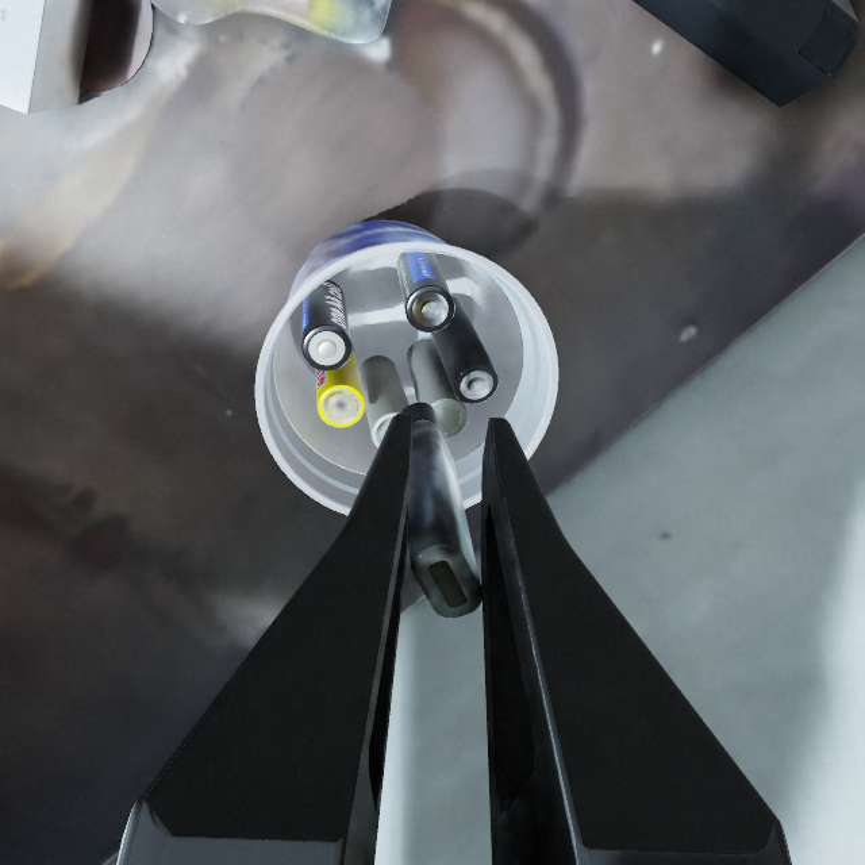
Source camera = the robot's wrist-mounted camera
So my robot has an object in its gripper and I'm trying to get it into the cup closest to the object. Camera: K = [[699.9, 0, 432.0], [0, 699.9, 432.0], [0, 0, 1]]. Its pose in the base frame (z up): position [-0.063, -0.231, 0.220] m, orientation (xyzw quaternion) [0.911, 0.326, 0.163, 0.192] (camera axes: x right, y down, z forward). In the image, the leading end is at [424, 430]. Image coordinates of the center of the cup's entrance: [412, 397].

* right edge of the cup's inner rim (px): [547, 348]
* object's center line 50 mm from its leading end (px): [444, 559]
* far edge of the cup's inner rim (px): [452, 508]
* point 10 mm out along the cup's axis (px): [418, 413]
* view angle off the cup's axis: 26 degrees
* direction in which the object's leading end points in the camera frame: [-0.08, -0.48, 0.88]
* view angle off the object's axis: 29 degrees
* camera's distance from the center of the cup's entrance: 18.8 cm
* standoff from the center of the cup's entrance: 17.7 mm
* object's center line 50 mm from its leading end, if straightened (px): [468, 553]
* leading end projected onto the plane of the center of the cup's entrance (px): [413, 400]
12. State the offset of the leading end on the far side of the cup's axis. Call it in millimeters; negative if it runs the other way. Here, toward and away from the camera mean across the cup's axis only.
1.0
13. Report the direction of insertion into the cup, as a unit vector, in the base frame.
[0.00, 0.00, -1.00]
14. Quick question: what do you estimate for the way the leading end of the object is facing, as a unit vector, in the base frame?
[0.06, 0.07, -1.00]
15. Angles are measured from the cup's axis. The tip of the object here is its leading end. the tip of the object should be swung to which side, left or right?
left
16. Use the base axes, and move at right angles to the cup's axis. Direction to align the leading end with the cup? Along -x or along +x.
-x
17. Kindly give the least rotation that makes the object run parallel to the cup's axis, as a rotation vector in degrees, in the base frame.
[-4, 3, 0]
